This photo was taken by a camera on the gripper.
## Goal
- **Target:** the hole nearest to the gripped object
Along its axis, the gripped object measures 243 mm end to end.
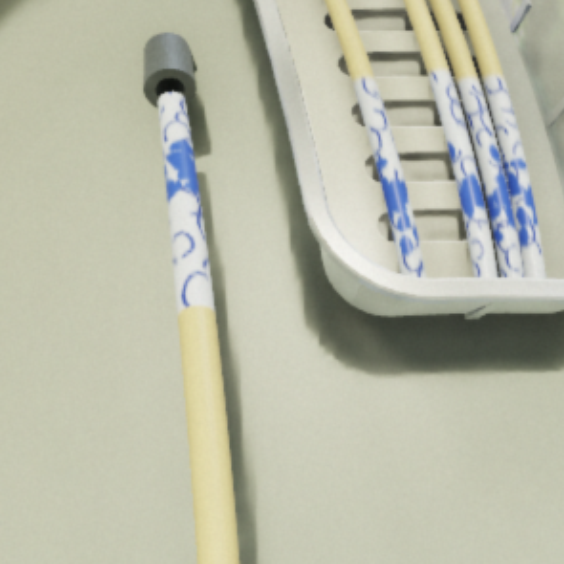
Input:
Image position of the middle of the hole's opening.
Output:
x=170, y=89
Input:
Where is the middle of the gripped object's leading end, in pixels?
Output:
x=171, y=100
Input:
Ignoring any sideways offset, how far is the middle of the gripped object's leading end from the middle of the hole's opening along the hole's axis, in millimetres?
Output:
9 mm
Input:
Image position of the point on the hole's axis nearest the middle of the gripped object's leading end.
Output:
x=171, y=101
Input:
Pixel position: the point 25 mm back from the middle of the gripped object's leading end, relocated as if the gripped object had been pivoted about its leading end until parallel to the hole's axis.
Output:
x=174, y=141
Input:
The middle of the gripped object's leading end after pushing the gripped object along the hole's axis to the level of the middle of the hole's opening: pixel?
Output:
x=170, y=88
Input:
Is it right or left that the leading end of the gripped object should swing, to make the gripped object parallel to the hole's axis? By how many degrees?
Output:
1° right
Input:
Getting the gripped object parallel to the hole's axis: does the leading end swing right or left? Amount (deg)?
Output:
1° right
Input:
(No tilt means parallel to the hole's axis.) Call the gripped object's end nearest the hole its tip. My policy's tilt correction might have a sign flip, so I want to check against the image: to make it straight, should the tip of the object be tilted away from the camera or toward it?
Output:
The tip should be tilted away from the camera.
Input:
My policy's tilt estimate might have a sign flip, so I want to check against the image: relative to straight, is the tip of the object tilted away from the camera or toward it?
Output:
The tip is tilted toward the camera.
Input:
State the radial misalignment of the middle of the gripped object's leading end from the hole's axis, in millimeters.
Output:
0
